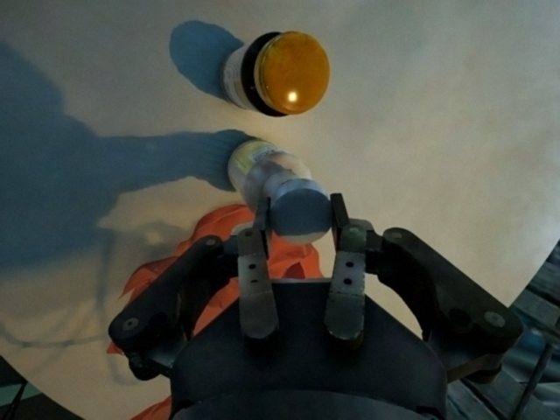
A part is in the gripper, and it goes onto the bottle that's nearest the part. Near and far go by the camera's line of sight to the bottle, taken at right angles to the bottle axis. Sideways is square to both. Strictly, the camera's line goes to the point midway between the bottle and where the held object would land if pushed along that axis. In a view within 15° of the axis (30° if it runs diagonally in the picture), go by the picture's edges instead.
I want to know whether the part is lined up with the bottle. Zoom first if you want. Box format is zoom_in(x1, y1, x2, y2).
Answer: zoom_in(230, 160, 340, 270)
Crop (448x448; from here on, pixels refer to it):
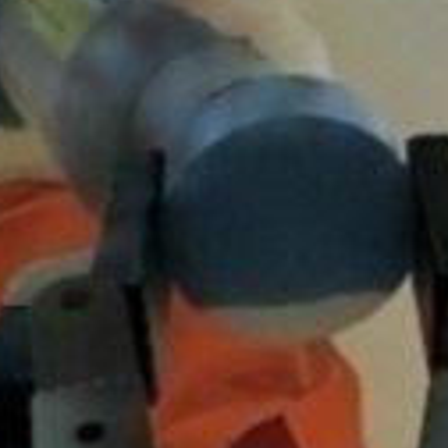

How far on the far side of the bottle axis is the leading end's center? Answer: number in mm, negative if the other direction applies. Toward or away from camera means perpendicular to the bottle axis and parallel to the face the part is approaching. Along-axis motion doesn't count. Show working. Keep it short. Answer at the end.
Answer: Leading end at (282, 188), bottle at (255, 163)
Gap along the axis ≈ 11.2 mm
Pushed straight on, it lands at (254, 164)
Its miss has a component of 0.0 px toward the camera
Scale that way ≈ 5.0 px/mm
Offset = 0.0 / 5.0 = 0.0 mm
=> 0.0

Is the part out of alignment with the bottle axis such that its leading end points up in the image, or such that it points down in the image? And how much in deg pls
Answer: Up, 16°

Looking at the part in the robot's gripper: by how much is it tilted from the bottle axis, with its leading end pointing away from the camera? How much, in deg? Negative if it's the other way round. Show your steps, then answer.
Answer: Leading end at (282, 188)
10 mm back along its center line: (288, 218)
If it were straight, that would be at (309, 212)
The difference has a component of 9.3 px toward the camera
At about 5.34 px/mm, that's 9.3 / 5.34 = 1.7 mm
Its back end leans asin(1.7 / 10) = 10° that way, so its leading end points away from the camera
=> 10
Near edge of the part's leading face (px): (198, 107)
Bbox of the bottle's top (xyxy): [170, 76, 336, 246]
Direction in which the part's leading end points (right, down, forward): [-0.04, -0.47, 0.88]
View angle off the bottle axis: 32°
